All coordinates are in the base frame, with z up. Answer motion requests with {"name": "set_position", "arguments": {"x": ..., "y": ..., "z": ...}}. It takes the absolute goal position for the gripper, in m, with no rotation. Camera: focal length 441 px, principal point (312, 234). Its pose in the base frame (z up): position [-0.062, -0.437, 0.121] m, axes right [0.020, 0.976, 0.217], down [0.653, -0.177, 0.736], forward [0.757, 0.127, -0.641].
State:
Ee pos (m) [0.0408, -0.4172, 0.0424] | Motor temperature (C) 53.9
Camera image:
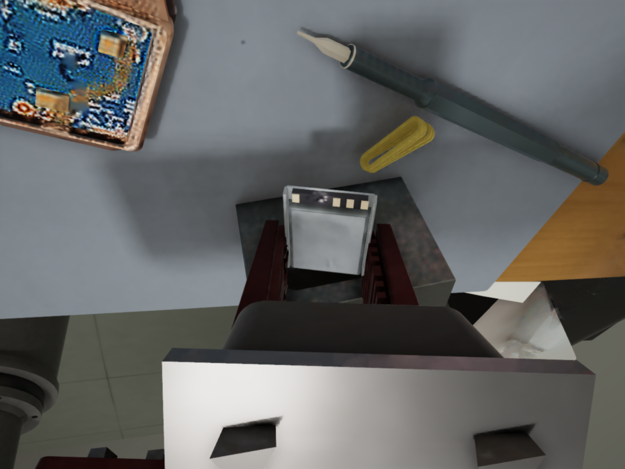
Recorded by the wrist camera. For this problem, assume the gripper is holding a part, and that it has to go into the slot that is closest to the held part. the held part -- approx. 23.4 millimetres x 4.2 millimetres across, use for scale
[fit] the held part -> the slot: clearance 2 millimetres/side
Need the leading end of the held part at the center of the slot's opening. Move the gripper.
{"name": "set_position", "arguments": {"x": 0.0483, "y": -0.4160, "z": 0.0388}}
